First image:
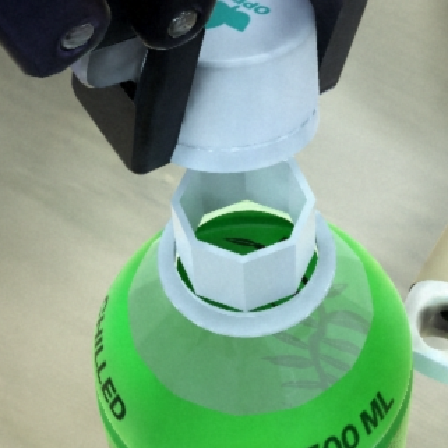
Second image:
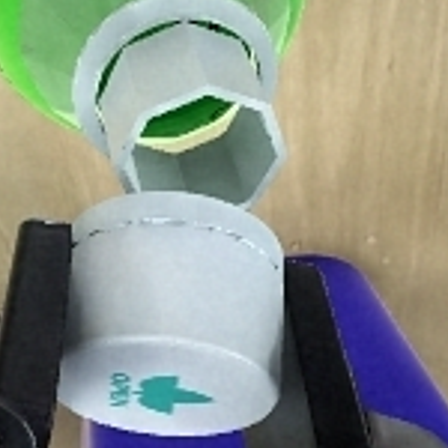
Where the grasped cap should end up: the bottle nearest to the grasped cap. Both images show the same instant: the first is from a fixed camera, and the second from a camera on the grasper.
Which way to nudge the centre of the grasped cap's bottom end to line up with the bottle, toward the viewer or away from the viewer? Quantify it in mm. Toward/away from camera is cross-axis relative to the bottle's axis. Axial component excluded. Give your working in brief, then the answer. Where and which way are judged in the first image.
The first image: leading end at [230, 122], bottle at [243, 200]
The second image: leading end at [173, 254], bottle at [200, 161]
Let g be the gap along the axis, d the offset away from the first image's camera, and s the offset to the right in the first image
s ≈ -1.5 mm
In the first image it looks 13.2 mm out along the axis: 0.54 g + 0.84 d = 13.2
In the second image it looks -7.6 mm across the axis (right is positive): -0.87 d - 0.49 s = -7.6
Solving: g = 9.5 mm, d = 9.6 mm
Answer: toward, 9.6 mm
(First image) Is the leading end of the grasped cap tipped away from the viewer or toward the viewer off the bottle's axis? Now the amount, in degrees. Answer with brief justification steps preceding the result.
Leading end at [230, 122]
20 mm back along its center line: [222, 17]
If it were straight, that would be at [225, 47]
The difference has a component of 35.2 px away from the viewer
At about 4.99 px/mm, that's 35.2 / 4.99 = 7.1 mm
Its back end leans asin(7.1 / 20) = 21° that way, so its leading end points toward the viewer
Answer: toward, 21 degrees
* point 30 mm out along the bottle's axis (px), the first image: [237, 95]
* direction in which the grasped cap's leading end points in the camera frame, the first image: [0.03, 0.77, 0.64]
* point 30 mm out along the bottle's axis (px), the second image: [253, 318]
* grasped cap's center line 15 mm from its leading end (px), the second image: [164, 353]
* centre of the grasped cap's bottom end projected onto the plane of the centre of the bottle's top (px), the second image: [161, 209]
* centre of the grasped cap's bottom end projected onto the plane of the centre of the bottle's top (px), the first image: [232, 154]
